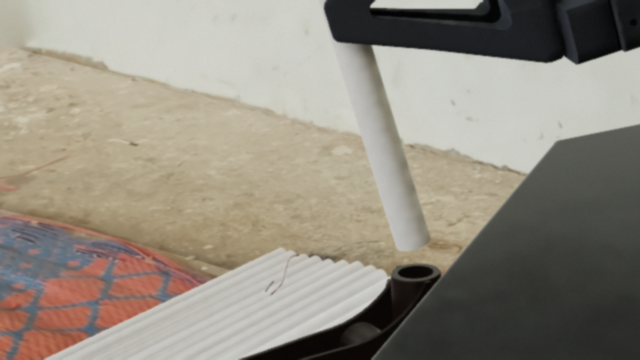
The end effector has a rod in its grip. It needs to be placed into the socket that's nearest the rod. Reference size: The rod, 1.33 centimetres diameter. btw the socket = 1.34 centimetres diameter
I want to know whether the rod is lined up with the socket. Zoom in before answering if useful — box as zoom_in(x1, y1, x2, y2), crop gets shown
zoom_in(330, 110, 520, 300)
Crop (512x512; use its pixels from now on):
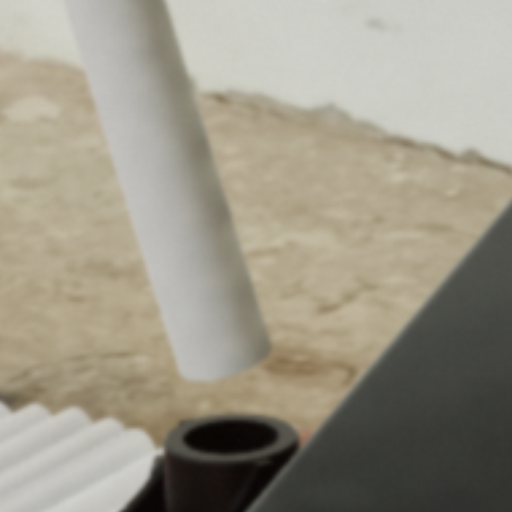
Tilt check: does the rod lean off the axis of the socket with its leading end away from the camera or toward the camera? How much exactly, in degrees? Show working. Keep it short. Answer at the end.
If it were straight, the rod would be seen about 70° from end-on
It's seen about 69° from end-on
Its rear end leans 70 - 69 = 1° toward the camera, so its leading end points away from the camera
Final answer: away, 1°
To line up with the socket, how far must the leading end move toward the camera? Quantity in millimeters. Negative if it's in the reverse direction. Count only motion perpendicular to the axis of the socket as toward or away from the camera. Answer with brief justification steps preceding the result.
Leading end at (225, 359), socket at (231, 437)
Gap along the axis ≈ 13.0 mm
Pushed straight in, it lands at (231, 446)
Its miss has a component of 8.3 px toward the camera
Scale that way ≈ 2.59 px/mm
Offset = 8.3 / 2.59 = 3.2 mm
Final answer: -3.2
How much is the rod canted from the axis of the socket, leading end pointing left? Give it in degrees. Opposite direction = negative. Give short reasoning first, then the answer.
Leading end at (225, 359)
50 mm back along its center line: (123, 30)
If it were straight, that would be at (203, 13)
The difference has a component of 80.6 px left
At about 7.39 px/mm, that's 80.6 / 7.39 = 10.9 mm
Its rear end leans asin(10.9 / 50) = 13° that way, so its leading end points right
Final answer: -13
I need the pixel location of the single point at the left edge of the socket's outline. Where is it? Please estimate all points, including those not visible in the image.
(183, 440)
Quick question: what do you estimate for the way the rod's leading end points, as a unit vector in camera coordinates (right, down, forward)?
[0.30, 0.91, 0.30]
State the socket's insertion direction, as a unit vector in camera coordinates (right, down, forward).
[0.08, 0.95, 0.29]
